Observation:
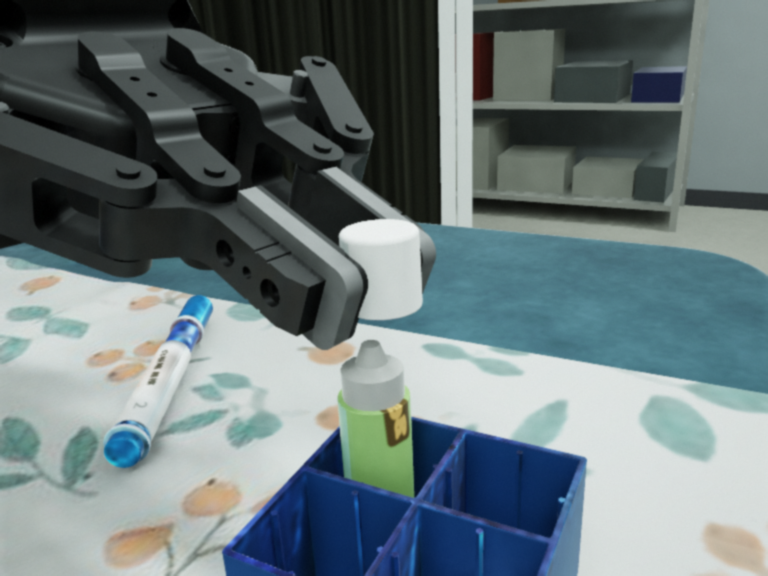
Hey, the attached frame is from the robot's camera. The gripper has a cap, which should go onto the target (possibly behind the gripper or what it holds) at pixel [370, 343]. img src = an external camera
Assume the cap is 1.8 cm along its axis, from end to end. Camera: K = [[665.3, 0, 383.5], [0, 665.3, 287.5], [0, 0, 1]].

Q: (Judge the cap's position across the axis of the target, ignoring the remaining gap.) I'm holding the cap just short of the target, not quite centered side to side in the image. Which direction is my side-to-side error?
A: Rightward.
